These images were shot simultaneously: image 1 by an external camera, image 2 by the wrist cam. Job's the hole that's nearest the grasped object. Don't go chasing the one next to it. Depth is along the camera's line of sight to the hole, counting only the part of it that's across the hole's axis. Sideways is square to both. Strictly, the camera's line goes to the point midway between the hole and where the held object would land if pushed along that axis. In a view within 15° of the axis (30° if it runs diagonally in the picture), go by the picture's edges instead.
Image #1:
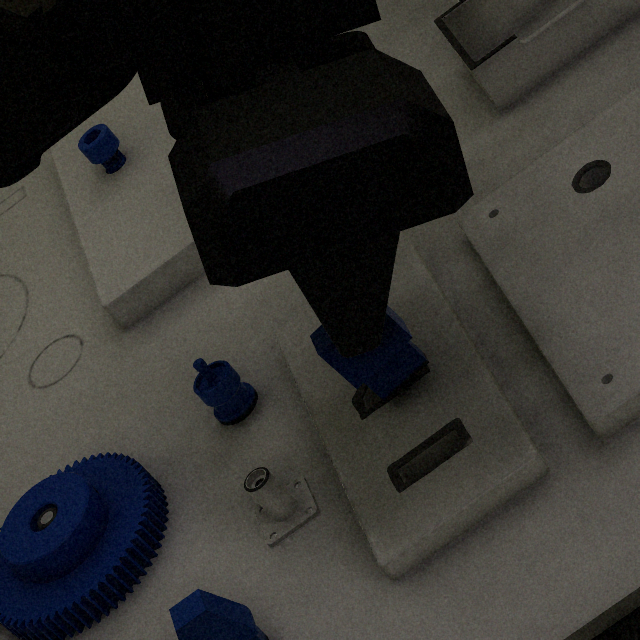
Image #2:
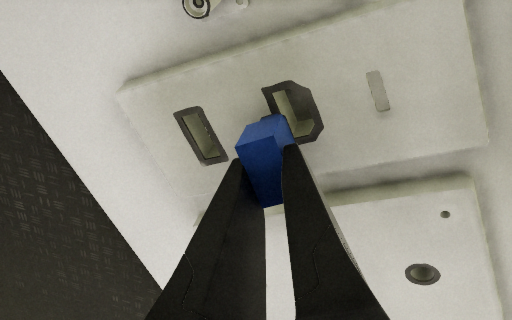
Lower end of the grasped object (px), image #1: [404, 376]
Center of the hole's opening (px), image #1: [388, 381]
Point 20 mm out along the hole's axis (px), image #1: [351, 337]
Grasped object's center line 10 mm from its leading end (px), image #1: [380, 354]
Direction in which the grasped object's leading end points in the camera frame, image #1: [0.67, 0.60, 0.43]
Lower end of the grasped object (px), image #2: [281, 136]
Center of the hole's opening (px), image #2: [295, 114]
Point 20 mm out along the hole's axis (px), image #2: [281, 149]
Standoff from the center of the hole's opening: 3 mm
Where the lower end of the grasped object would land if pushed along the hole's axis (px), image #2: [283, 131]
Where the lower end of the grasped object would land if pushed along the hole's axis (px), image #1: [410, 383]
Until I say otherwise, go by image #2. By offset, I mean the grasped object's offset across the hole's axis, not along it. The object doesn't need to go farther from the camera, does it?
No, it doesn't.
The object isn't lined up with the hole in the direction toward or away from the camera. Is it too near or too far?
Too far
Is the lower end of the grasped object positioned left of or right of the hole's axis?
Left
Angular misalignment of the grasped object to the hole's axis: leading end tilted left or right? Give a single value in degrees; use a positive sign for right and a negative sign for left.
-1
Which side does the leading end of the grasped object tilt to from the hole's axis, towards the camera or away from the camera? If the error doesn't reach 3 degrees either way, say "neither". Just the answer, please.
Away
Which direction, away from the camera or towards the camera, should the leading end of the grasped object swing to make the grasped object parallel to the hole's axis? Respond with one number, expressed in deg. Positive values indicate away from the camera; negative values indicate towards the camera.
-11
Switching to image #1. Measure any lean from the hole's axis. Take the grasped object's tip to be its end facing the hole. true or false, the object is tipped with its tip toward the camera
true
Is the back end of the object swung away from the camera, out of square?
Yes
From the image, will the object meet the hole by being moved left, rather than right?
Yes
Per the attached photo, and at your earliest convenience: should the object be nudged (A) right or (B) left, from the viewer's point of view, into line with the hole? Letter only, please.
B
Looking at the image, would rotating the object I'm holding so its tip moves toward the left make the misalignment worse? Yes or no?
No
